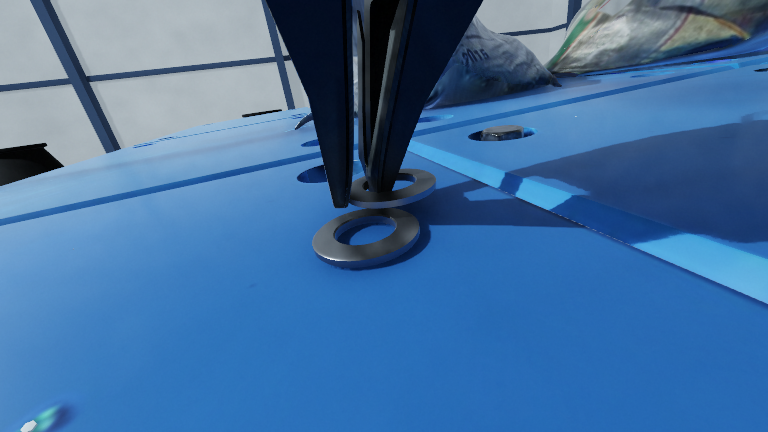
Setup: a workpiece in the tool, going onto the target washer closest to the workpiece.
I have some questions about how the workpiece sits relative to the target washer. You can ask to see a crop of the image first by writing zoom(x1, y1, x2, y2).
zoom(320, 100, 570, 350)
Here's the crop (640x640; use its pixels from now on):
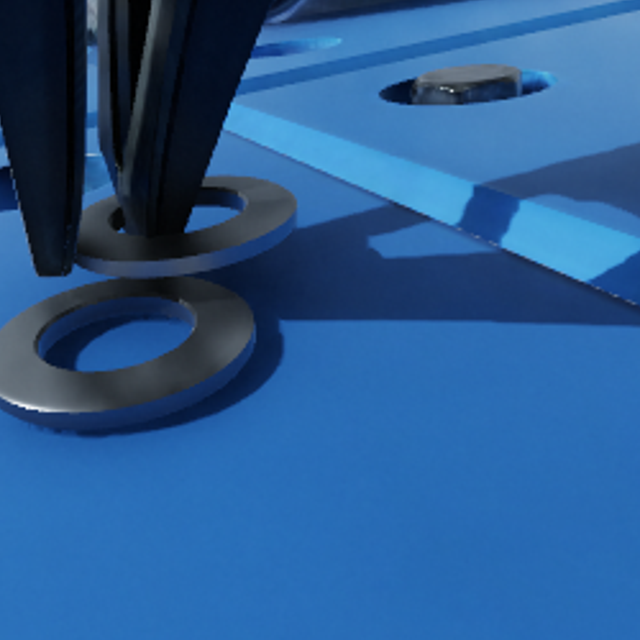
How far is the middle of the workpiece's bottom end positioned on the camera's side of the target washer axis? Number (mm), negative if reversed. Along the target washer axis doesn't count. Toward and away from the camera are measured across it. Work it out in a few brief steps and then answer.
Leading end at x=180, y=230, target washer at x=115, y=328
Gap along the axis ≈ 3.6 mm
Pushed straight on, it lands at x=184, y=256
Its miss has a component of 59.0 px further from the camera
Scale that way ≈ 3.36 px/mm
Offset = 59.0 / 3.36 = 17.6 mm
=> -17.6
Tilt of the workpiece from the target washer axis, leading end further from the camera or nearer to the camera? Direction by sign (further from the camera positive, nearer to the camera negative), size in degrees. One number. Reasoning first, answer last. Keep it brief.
Leading end at x=180, y=230
10 mm back along its center line: x=168, y=154
If it were straight, that would be at x=169, y=154
The difference has a component of 0.0 px further from the camera
At about 2.0 px/mm, that's 0.0 / 2.0 = 0.0 mm
Its back end leans asin(0.0 / 10) = 0° that way
=> 0
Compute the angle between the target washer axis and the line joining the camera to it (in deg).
64
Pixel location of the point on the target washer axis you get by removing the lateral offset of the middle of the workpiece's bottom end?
x=109, y=298
